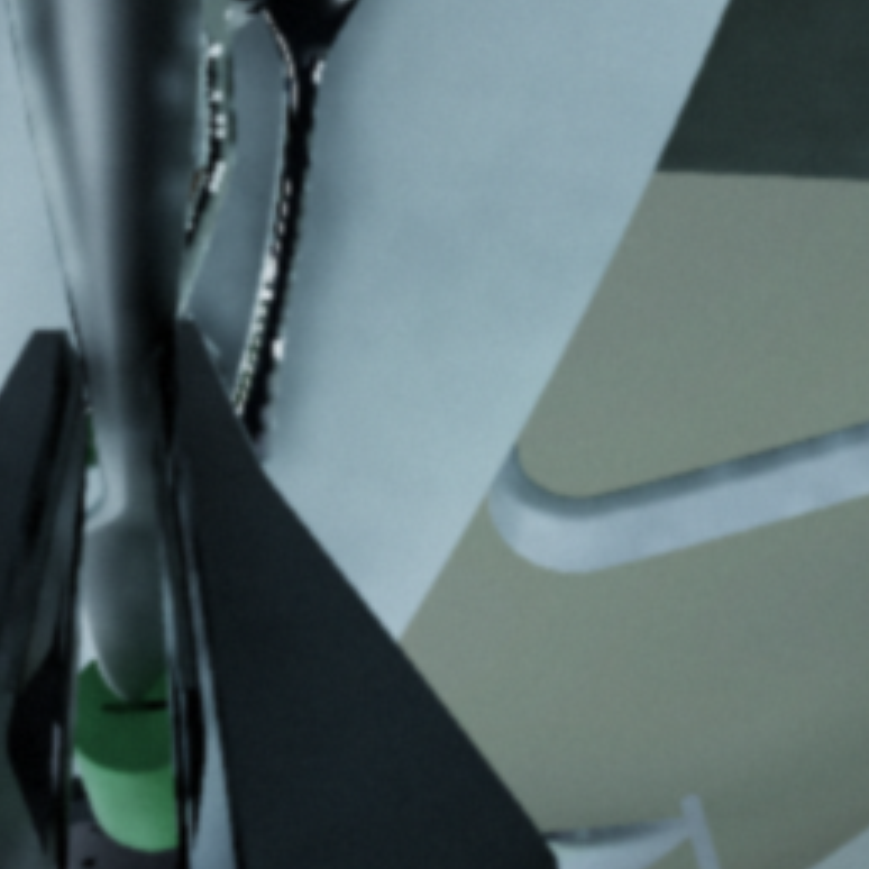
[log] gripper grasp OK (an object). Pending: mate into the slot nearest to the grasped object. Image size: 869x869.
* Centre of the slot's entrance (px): (137, 706)
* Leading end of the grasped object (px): (135, 700)
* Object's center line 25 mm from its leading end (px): (132, 668)
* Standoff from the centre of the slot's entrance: 3 mm
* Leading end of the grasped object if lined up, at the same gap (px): (136, 700)
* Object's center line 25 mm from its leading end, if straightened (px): (124, 646)
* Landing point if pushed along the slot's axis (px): (136, 706)
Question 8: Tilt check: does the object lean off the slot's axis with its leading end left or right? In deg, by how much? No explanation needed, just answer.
Left, 2°
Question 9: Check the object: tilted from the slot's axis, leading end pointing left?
Yes
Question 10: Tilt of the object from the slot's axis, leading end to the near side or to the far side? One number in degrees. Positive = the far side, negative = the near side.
13
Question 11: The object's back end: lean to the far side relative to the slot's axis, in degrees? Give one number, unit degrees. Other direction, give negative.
-13
